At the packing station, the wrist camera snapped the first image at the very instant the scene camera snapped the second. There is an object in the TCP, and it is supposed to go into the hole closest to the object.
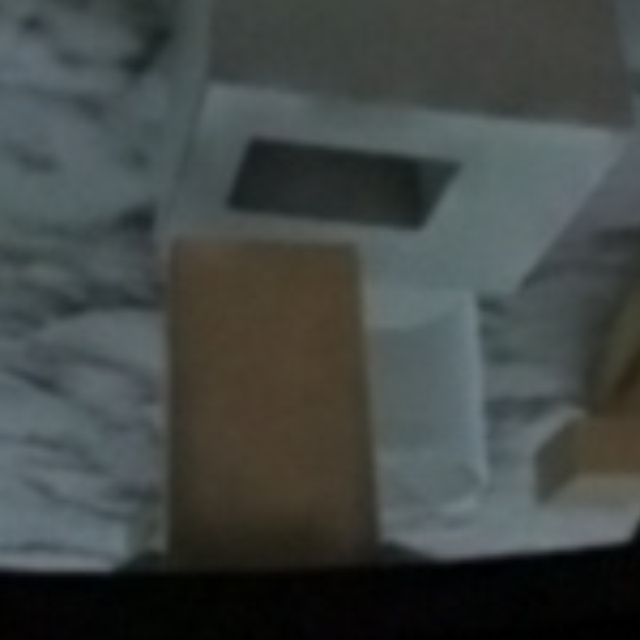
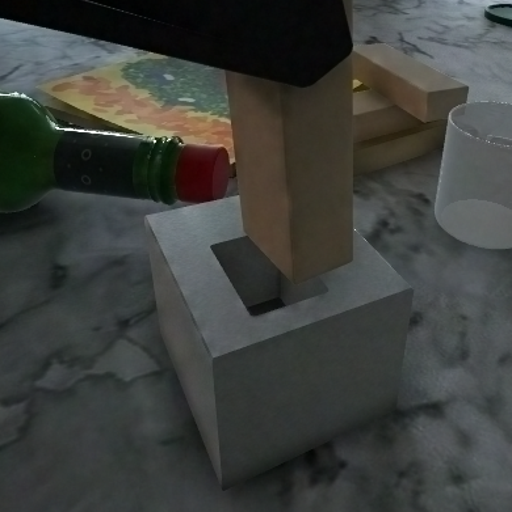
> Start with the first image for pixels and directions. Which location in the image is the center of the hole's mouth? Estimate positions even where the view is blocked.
(340, 187)
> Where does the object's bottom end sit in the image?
(260, 266)
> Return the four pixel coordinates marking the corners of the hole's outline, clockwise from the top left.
(250, 137), (463, 161), (421, 230), (224, 209)
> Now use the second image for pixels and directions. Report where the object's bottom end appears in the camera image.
(296, 246)
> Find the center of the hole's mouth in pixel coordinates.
(267, 267)
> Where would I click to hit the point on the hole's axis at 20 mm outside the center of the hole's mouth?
(266, 199)
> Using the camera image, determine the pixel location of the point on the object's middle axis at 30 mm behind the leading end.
(288, 125)
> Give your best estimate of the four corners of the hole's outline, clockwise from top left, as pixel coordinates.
(208, 245), (279, 227), (330, 291), (251, 317)
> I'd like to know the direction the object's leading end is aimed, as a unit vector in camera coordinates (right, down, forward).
[-0.01, 0.87, 0.49]
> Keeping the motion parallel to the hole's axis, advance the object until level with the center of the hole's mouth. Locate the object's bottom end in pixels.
(295, 289)
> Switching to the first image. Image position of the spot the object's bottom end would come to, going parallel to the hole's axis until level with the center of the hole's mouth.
(262, 188)
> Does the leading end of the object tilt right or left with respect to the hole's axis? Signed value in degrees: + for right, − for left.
-3
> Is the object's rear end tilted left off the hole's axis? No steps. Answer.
no
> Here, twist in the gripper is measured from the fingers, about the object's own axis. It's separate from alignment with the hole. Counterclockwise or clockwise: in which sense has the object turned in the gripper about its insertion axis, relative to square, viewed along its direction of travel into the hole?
Clockwise
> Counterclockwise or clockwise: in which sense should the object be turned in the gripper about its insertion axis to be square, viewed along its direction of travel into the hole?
Counterclockwise
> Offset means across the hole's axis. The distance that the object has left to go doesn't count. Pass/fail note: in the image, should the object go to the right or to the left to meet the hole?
To the right
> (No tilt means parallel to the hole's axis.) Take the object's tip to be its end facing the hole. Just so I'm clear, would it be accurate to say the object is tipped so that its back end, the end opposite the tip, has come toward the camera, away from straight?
Yes
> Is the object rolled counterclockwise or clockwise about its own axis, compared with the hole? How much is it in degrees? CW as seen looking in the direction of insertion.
counterclockwise, 5 degrees
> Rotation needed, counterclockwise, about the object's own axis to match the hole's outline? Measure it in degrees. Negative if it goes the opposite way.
-5
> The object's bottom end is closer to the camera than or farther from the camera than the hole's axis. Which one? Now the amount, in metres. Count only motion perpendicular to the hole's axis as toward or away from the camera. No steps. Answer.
farther, 0.0004 m
